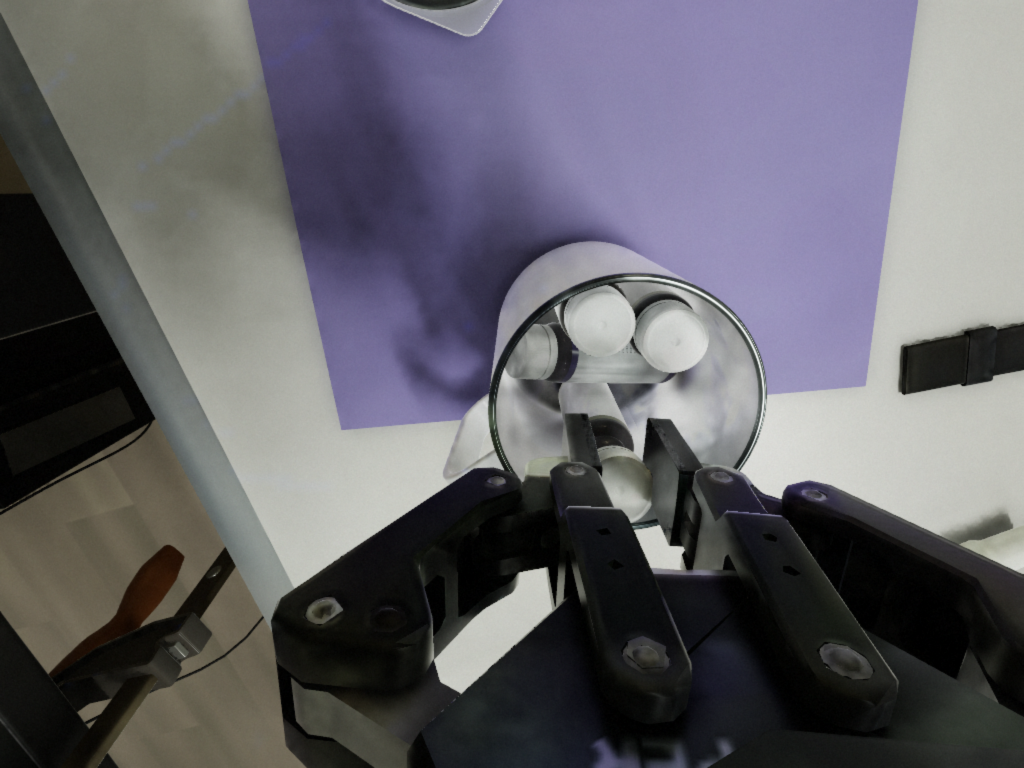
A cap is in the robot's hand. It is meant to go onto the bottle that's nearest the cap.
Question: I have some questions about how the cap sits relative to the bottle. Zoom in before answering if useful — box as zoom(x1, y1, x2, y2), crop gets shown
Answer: zoom(530, 380, 670, 520)
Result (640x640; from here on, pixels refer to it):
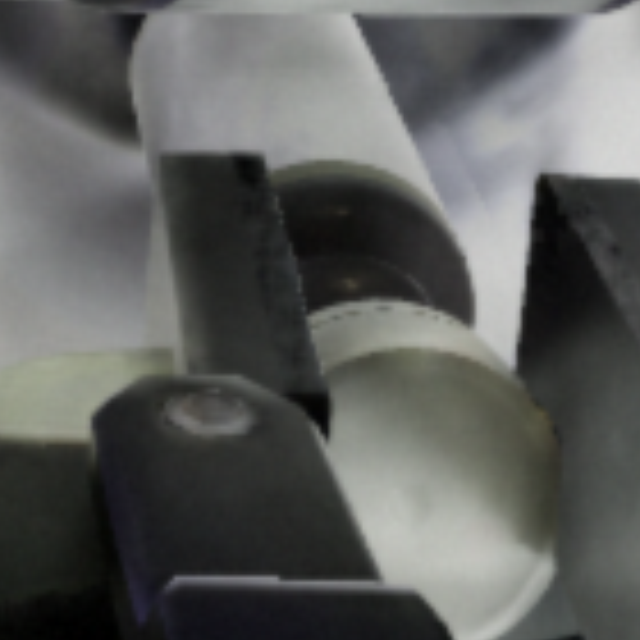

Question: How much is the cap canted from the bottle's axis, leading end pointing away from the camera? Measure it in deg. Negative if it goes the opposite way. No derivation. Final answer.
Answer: 14

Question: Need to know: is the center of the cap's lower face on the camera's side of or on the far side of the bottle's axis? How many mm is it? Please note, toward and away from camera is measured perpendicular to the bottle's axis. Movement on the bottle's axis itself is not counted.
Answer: Camera's side, 6 mm

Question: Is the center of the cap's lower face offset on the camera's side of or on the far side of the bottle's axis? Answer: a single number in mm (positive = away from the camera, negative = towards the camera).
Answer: -6

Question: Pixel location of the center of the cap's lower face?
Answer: (375, 452)

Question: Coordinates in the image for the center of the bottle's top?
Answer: (348, 372)

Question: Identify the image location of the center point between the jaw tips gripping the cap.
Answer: (383, 299)

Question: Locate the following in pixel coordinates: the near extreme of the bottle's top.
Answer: (318, 284)

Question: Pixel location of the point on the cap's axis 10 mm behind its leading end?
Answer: (400, 492)

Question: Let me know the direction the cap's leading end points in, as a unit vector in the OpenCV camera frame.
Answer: [0.02, -0.09, 1.00]

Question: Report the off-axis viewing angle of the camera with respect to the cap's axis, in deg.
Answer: 17°

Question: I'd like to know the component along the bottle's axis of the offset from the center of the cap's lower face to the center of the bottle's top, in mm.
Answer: 22 mm

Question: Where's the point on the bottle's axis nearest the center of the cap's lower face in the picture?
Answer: (398, 522)

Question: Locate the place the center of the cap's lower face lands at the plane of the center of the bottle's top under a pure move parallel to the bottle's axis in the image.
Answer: (327, 308)

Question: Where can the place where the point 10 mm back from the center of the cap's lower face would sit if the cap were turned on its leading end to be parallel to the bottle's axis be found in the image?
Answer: (400, 529)
